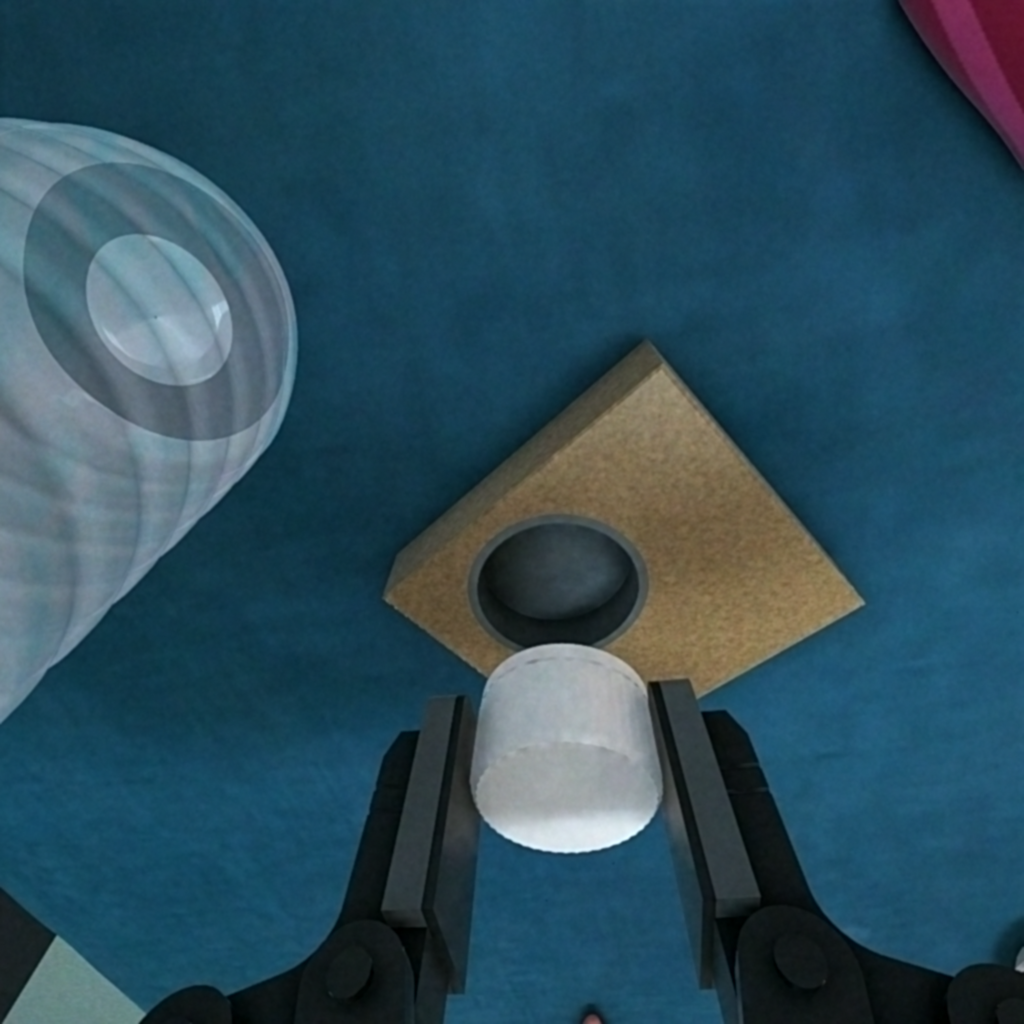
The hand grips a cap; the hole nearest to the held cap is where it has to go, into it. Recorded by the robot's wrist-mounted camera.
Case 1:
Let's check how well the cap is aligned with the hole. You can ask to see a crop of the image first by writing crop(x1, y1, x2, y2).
crop(190, 430, 700, 940)
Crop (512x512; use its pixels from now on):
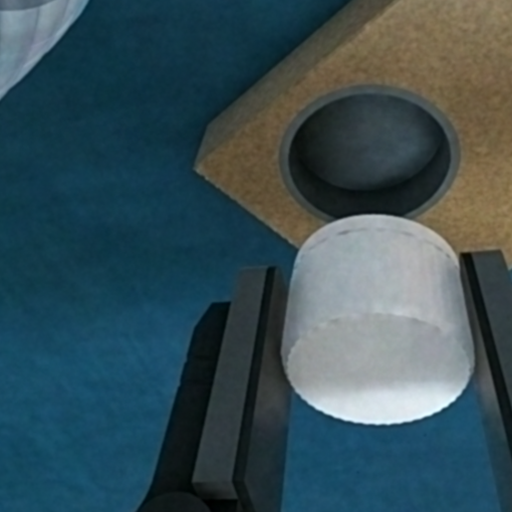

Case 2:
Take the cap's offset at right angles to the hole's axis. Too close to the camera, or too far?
Too far.

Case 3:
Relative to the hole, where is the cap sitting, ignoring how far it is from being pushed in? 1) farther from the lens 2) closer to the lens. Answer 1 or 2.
1
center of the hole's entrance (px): (369, 162)
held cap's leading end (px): (374, 275)
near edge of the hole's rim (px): (364, 93)
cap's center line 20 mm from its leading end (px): (378, 371)
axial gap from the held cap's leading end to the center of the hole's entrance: 0.0287 m
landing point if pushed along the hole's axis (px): (369, 180)
